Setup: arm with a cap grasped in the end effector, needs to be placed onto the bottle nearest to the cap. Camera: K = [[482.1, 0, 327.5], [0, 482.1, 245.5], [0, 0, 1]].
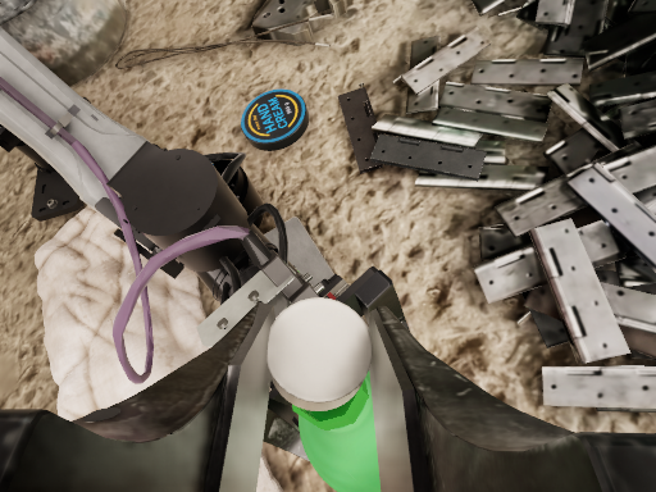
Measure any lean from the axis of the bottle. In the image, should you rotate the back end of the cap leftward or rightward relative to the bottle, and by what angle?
Leftward, 16°
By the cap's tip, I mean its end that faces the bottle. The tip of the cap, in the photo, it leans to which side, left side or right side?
left
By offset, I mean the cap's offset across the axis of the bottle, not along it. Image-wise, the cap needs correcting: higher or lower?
Lower
